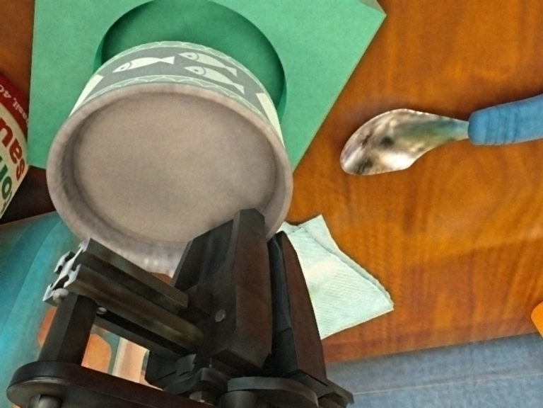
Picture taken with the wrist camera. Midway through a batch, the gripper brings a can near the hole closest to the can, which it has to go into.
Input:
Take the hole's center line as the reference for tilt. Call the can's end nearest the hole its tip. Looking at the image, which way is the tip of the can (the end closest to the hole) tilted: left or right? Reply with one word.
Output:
left
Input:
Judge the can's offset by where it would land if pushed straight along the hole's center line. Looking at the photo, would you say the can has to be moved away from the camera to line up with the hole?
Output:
No
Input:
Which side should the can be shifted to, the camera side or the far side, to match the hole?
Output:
The camera side, 6.1 mm.
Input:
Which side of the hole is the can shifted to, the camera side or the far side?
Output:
The far side, 6.1 mm.
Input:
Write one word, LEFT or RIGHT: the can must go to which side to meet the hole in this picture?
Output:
RIGHT
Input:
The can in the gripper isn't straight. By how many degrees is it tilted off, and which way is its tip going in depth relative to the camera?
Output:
4°, tip away from the camera
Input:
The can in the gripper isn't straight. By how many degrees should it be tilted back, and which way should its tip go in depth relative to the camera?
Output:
4°, tip toward the camera
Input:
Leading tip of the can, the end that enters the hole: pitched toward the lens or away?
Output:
Away
